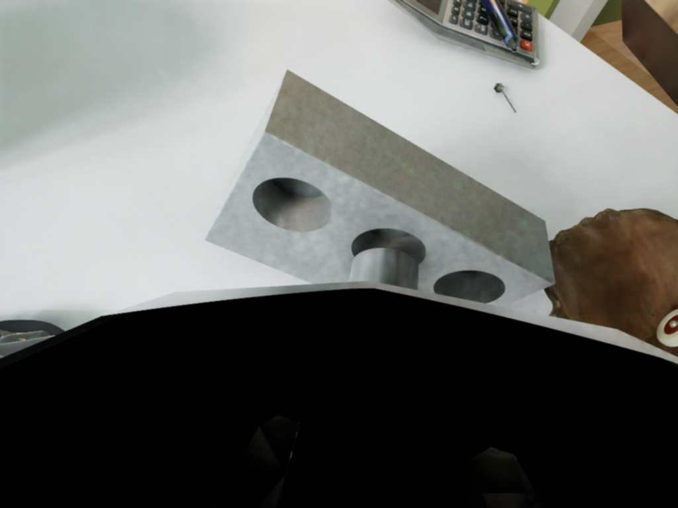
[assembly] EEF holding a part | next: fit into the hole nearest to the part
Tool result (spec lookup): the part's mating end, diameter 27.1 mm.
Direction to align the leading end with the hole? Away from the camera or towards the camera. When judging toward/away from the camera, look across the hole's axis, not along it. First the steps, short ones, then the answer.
Leading end at (385, 265), hole at (388, 251)
Gap along the axis ≈ 1.8 mm
Pushed straight in, it lands at (385, 261)
Its miss has a component of 10.6 px away from the camera
Scale that way ≈ 1.41 px/mm
Offset = 10.6 / 1.41 = 7.5 mm
Final answer: towards
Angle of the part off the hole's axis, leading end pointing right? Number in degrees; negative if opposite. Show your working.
Leading end at (385, 265)
10 mm back along its center line: (383, 287)
If it were straight, that would be at (383, 286)
The difference has a component of 0.2 px left
At about 2.57 px/mm, that's 0.2 / 2.57 = 0.1 mm
Its back end leans asin(0.1 / 10) = 1° that way, so its leading end points right
Final answer: +1
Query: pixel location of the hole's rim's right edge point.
(425, 254)
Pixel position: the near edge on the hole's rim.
(390, 228)
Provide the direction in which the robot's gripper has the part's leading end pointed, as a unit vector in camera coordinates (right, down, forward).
[0.15, -0.83, 0.53]
